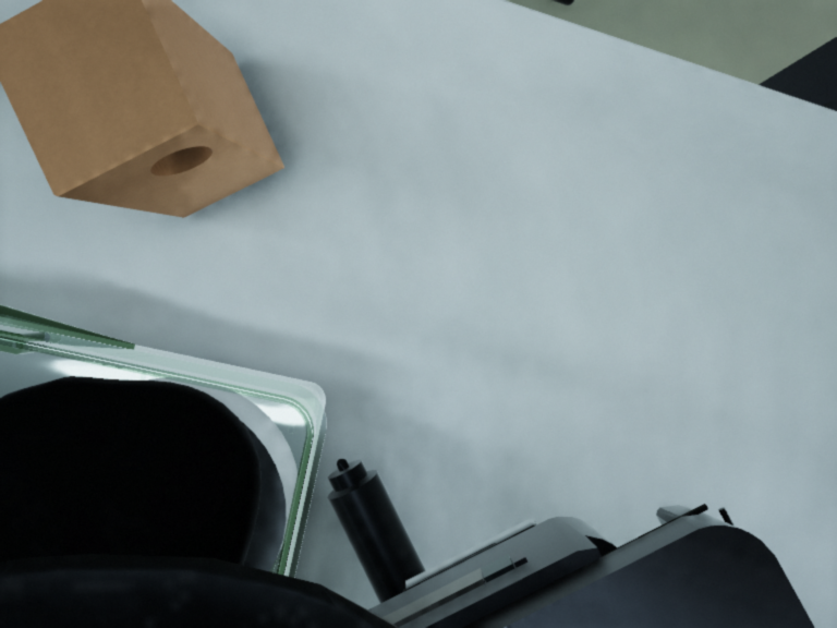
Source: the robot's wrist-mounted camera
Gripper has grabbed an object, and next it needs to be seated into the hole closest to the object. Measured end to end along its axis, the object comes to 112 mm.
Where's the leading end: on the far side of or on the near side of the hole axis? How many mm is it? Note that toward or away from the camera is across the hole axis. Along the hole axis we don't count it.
5 mm to the far side
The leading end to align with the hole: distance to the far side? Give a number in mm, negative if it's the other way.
-5
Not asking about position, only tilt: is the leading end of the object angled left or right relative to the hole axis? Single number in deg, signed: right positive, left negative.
-1
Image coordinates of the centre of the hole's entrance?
(182, 161)
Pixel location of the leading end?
(339, 458)
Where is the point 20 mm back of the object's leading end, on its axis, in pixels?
(377, 534)
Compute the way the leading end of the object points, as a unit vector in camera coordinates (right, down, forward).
[-0.44, -0.90, -0.02]
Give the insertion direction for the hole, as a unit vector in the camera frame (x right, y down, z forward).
[-0.42, -0.91, -0.03]
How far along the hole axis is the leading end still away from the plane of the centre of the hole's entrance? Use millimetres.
76 mm
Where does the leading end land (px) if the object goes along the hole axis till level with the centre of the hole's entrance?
(201, 161)
